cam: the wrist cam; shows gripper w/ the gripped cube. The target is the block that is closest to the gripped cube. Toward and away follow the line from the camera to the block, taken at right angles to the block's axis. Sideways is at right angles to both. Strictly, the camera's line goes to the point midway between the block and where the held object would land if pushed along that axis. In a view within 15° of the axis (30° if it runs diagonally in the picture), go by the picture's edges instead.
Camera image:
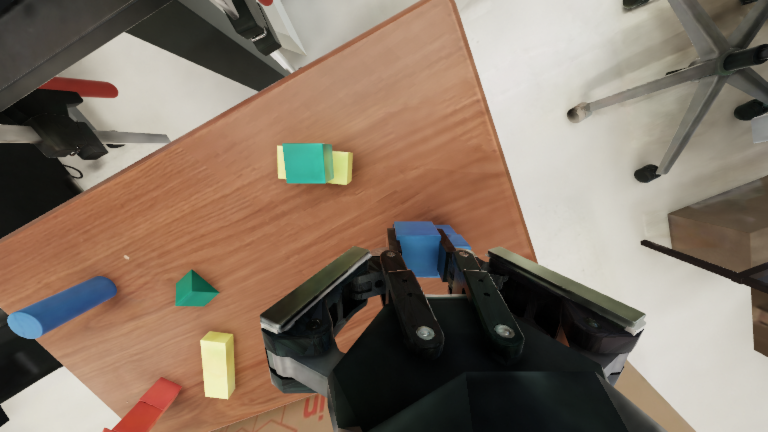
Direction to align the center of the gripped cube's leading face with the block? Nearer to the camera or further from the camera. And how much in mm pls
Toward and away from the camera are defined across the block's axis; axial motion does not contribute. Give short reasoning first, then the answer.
Leading end at [412, 239], block at [432, 262]
Gap along the axis ≈ 4.8 mm
Pushed straight on, it lands at [411, 237]
Its miss has a component of 30.9 px nearer to the camera
Scale that way ≈ 1.13 px/mm
Offset = 30.9 / 1.13 = 27.3 mm
Answer: Further, 27.3 mm
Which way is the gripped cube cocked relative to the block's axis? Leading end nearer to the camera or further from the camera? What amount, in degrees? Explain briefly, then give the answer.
If it were straight, the gripped cube would be seen about 23° from end-on
It's seen about 25° from end-on
Its tail end leans 25 - 23 = 2° further from the camera, so its leading end points nearer to the camera
Answer: Nearer, 2 degrees
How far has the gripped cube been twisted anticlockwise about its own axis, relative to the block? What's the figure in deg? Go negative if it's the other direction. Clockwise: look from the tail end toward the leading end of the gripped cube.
+1
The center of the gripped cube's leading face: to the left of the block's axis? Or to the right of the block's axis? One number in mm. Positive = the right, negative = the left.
-9.4
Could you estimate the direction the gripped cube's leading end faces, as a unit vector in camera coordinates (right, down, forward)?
[-0.03, -0.31, 0.95]
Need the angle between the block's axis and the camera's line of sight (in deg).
30 degrees
